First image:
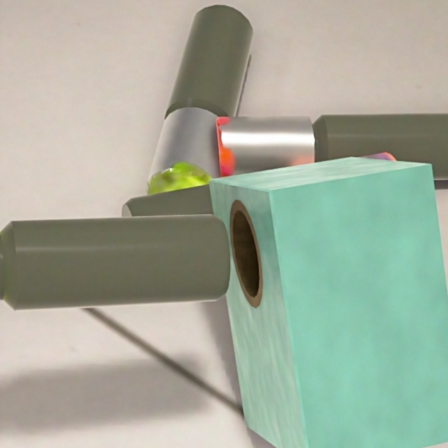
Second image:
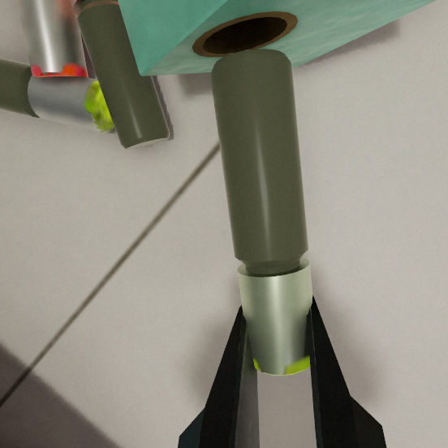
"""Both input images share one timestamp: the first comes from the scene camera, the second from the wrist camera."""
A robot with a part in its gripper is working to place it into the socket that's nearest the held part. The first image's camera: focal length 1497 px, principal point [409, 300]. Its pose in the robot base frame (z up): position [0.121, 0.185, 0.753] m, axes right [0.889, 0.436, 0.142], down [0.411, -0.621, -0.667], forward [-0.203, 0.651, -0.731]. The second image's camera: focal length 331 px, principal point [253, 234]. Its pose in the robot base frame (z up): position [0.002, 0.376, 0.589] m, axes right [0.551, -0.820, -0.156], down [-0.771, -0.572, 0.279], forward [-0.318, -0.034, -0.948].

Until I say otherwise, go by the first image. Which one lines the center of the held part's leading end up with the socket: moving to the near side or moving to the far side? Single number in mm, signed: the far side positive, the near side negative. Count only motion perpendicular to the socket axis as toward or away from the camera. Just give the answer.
0
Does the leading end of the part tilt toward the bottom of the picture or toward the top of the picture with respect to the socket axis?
Down
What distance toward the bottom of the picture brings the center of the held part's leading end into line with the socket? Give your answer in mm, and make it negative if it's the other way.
0
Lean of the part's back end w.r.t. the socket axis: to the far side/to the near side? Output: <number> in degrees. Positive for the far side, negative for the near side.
0.5
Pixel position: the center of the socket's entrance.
[245, 253]
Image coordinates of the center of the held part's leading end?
[221, 257]
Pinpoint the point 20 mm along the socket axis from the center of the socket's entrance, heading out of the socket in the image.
[161, 268]
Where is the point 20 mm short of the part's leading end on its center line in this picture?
[134, 260]
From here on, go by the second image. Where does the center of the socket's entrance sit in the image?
[244, 37]
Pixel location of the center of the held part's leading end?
[250, 63]
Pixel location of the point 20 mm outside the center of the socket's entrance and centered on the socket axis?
[263, 123]
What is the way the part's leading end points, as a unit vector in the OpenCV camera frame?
[-0.12, -0.98, -0.18]
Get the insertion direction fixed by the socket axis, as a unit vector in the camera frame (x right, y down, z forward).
[-0.23, -0.94, -0.24]
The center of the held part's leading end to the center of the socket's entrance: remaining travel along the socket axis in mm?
6 mm
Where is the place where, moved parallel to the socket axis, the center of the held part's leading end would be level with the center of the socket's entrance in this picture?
[244, 37]
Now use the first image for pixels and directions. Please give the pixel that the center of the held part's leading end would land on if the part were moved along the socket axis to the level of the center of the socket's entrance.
[245, 252]
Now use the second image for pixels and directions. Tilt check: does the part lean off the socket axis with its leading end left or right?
Right
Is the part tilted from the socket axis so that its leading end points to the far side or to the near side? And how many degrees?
4.0° to the far side
